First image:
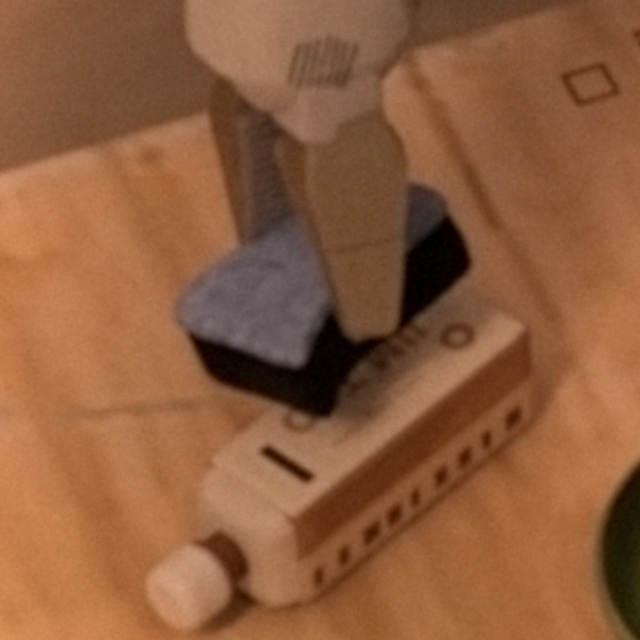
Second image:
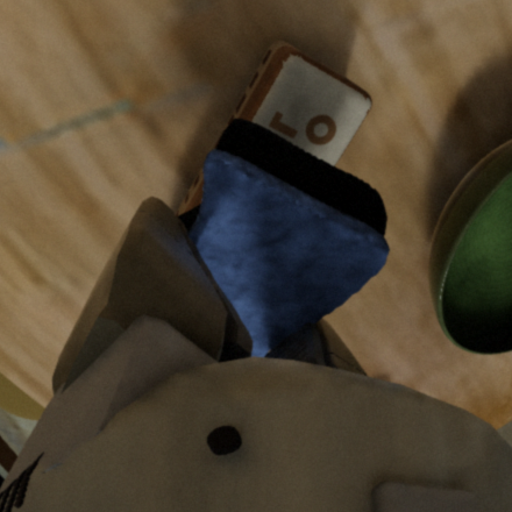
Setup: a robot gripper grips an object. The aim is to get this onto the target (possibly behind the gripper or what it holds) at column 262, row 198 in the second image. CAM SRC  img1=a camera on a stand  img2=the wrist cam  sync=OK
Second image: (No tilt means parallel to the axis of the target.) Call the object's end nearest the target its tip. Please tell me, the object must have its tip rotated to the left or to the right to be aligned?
To the left.

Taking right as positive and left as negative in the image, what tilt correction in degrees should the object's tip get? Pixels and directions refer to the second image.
-16.5°

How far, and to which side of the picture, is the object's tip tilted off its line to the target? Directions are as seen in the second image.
16.5° to the right

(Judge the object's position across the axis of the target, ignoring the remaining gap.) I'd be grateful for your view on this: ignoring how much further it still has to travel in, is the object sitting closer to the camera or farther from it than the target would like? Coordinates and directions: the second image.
closer

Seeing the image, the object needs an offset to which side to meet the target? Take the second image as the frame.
The right

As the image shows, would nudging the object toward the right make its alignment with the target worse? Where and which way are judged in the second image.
No

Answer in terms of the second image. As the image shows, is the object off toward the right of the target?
No
